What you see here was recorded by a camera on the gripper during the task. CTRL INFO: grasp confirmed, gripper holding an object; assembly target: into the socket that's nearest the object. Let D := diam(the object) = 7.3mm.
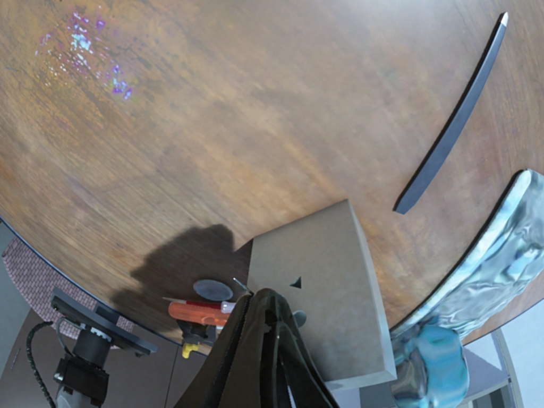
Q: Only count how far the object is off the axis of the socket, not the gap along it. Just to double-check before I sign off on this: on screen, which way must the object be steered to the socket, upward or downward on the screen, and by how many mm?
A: Upward, 3 mm

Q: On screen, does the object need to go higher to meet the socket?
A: Yes

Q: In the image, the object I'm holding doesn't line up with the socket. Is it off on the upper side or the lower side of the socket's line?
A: lower

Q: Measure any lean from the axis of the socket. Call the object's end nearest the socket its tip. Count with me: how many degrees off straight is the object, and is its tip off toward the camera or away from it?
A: 7 degrees, toward the camera.

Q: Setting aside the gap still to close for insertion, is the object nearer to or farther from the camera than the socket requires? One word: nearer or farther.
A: nearer
